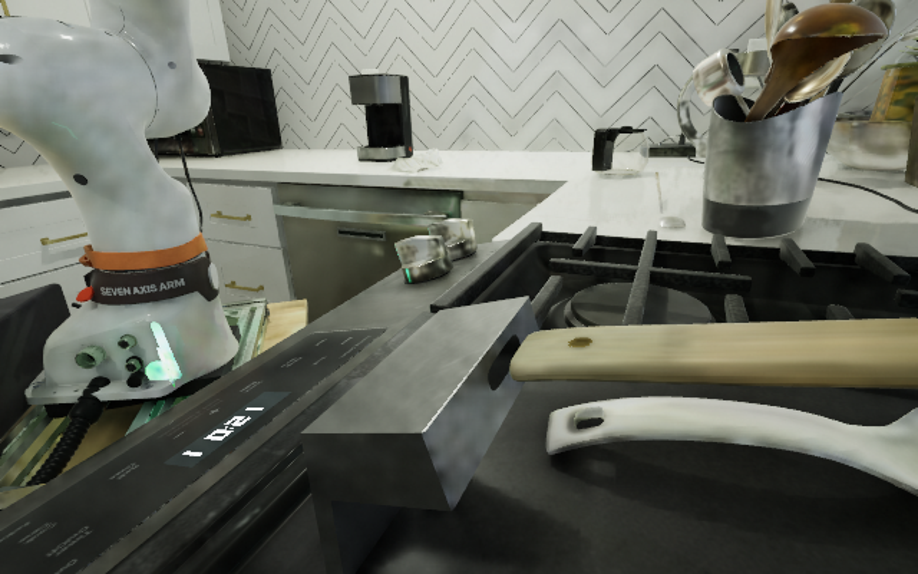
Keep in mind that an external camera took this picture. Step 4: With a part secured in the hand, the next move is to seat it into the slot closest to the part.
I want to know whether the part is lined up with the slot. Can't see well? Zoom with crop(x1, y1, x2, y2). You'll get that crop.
crop(340, 24, 890, 574)
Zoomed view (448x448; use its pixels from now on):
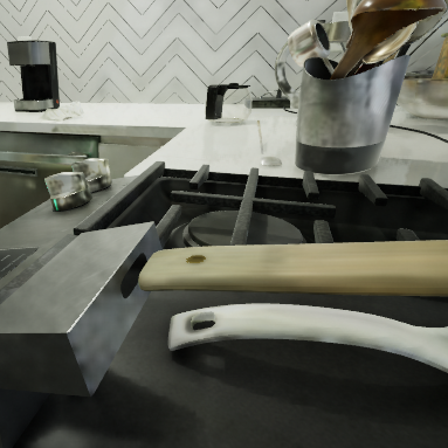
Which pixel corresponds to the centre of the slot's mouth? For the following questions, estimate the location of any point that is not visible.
[134, 273]
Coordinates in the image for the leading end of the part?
[148, 269]
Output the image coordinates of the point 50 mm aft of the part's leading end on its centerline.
[303, 265]
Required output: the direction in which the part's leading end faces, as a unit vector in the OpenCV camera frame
[-0.87, 0.09, 0.49]
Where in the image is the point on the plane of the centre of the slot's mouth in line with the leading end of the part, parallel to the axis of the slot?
[130, 270]
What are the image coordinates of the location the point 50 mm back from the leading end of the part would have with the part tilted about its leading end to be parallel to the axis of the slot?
[302, 254]
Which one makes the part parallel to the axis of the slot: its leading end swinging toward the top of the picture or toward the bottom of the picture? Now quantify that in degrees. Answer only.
down, 4°
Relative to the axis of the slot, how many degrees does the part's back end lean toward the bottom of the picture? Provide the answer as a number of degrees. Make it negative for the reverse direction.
4
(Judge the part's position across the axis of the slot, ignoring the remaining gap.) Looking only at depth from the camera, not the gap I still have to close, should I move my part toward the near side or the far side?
Toward the far side.
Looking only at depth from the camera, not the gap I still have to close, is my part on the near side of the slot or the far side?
It's on the near side.
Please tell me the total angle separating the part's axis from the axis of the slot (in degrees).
4°
